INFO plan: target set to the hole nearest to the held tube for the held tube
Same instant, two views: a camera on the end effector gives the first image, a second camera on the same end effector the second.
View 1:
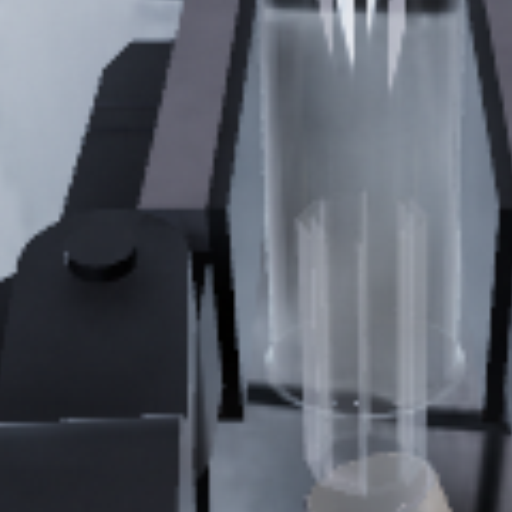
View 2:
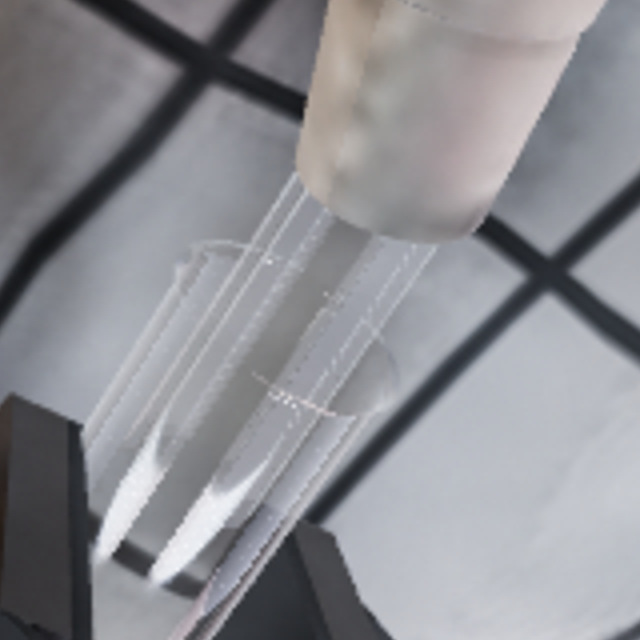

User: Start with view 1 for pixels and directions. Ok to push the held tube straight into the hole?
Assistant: Not yet. Swing the held tube's back end 13.9° left and 8.0° to the far side, pivoting on its leading end. Move the held tube 0.7 mm left and 1.7 mm to the near side. Then guide it straight in.
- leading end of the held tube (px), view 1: [365, 460]
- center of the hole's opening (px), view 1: [367, 488]
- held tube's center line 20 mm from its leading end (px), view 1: [363, 299]
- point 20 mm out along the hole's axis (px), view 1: [315, 325]
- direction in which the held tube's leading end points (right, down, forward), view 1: [0.04, 0.88, 0.46]
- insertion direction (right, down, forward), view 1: [0.29, 0.89, 0.35]
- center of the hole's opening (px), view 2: [388, 188]
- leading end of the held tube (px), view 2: [372, 200]
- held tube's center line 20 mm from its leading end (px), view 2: [244, 391]
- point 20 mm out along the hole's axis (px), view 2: [314, 389]
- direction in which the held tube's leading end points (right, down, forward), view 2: [0.50, -0.79, -0.36]
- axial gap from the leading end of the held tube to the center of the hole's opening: 2.3 mm
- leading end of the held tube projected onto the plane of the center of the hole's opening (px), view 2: [381, 175]
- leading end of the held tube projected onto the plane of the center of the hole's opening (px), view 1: [371, 478]

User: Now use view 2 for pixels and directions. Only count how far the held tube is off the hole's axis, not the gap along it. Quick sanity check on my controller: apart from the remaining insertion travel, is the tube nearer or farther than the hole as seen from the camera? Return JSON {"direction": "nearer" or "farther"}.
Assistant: {"direction": "farther"}

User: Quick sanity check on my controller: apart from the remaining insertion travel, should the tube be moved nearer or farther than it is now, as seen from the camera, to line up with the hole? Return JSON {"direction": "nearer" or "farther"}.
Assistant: {"direction": "nearer"}
